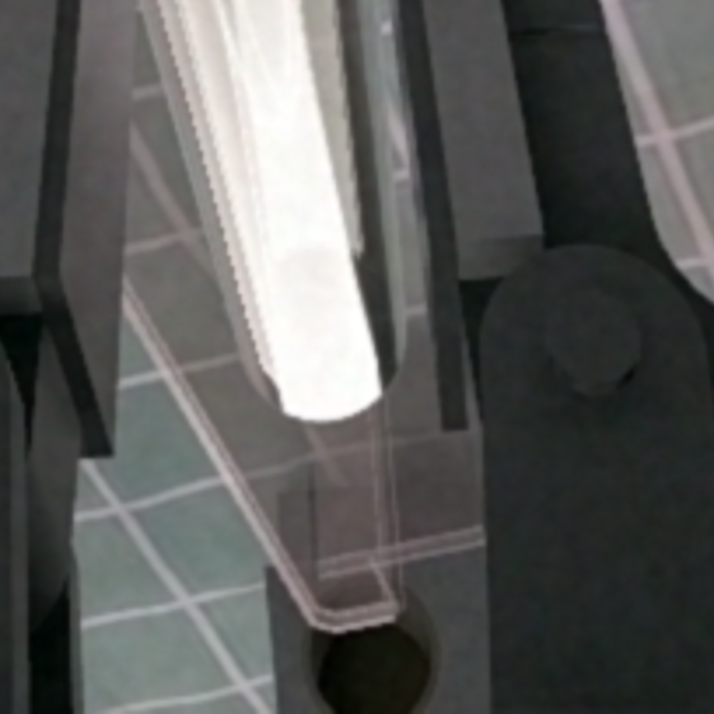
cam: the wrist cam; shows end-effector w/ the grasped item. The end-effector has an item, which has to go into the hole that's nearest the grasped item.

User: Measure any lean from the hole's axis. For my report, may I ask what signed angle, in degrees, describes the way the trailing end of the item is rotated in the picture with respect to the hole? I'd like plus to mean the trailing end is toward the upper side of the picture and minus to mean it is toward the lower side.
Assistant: -3°
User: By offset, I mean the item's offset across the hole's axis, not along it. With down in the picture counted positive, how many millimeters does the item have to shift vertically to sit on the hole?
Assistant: -11.5 mm
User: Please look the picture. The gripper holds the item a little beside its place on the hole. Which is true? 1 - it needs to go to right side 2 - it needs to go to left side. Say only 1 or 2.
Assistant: 2
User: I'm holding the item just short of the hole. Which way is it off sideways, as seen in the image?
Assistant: Right.
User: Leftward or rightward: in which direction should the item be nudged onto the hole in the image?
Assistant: Leftward
